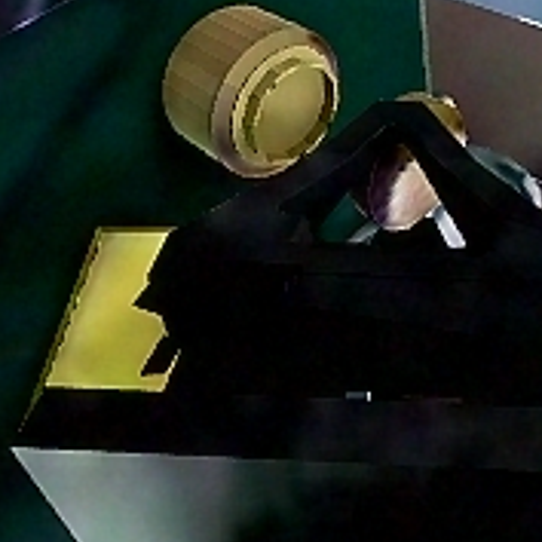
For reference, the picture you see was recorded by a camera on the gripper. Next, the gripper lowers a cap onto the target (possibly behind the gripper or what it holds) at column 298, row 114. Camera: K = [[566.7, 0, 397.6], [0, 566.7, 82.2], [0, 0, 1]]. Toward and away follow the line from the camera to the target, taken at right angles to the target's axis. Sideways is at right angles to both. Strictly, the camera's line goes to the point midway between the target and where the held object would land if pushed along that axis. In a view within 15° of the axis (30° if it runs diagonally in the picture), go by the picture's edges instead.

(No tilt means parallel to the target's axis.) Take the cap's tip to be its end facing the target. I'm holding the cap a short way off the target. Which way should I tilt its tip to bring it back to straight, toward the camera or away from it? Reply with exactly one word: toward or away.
toward

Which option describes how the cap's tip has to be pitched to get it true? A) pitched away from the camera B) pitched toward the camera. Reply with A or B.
B

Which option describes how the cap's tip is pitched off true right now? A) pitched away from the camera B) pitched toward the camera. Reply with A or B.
A

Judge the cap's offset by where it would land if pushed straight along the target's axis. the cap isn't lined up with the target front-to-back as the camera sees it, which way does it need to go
forward, toward the camera

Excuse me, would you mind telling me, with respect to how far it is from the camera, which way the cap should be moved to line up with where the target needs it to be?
Nearer the camera
